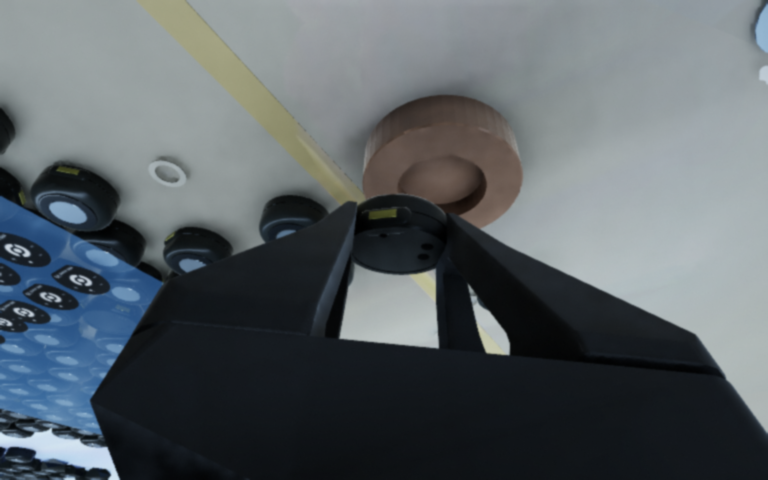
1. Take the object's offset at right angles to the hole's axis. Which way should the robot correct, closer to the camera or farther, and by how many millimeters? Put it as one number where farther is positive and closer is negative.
+15.9 mm
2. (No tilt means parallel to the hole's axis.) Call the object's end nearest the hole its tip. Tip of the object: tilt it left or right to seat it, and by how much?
Left by 2°
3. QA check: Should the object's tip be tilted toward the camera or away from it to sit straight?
The tip should be tilted 9° away from the camera.
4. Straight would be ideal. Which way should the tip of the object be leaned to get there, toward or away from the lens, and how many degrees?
Away from the lens, 9°
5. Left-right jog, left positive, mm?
-13.8 mm
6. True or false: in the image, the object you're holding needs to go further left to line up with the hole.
False
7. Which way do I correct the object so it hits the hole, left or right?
right
